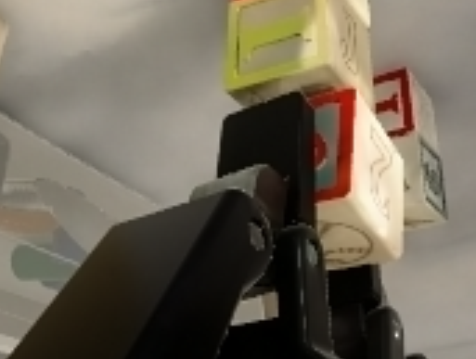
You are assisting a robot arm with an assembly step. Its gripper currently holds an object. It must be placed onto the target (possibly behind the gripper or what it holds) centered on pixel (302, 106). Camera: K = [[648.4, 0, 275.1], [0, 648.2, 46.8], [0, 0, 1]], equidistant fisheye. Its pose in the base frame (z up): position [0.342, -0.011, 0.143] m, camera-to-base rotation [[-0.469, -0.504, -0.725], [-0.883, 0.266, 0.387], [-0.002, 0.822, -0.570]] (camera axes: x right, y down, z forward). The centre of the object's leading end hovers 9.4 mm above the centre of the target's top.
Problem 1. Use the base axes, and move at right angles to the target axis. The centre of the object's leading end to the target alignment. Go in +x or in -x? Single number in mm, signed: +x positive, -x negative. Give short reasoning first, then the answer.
Move right ≈ -6.1 mm, along [-0.41, -0.91, 0.00]
Move away from the camera ≈ 0.2 mm, along [-0.91, 0.41, 0.00]
x: -6.1 × -0.41 + 0.2 × -0.91 = 2.3 mm
Answer: +2.3
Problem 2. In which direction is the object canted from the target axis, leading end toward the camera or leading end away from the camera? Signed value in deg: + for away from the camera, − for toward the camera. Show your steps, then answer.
Leading end at [327, 136]
20 mm back along its center line: [321, 203]
If it were straight, that would be at [330, 210]
The difference has a component of 5.6 px toward the camera
At about 1.47 px/mm, that's 5.6 / 1.47 = 3.8 mm
Its tail end leans asin(3.8 / 20) = 11° that way, so its leading end points away from the camera
Answer: +11
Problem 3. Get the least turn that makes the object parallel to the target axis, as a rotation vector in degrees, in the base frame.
[1, -13, 0]
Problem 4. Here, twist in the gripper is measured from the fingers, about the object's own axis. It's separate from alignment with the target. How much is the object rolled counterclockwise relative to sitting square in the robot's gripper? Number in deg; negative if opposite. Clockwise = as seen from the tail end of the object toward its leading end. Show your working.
Across its leading end, its midline runs from [276, 149] to [381, 123]
Square in the fingers, that would run from [276, 149] to [381, 122]
So it's rolled about 1° clockwise
Answer: -1
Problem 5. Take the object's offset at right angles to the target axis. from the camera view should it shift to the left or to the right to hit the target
to the left
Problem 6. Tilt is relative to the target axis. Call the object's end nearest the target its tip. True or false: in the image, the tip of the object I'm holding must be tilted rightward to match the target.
False
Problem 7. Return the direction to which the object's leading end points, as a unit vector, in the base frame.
[-0.22, -0.02, -0.98]
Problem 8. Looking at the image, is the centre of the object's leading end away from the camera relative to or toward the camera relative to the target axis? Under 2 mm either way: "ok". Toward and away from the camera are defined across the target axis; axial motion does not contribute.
ok
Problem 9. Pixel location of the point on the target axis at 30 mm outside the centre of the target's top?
[304, 214]
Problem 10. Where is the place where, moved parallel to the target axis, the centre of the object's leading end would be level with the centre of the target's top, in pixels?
[325, 104]
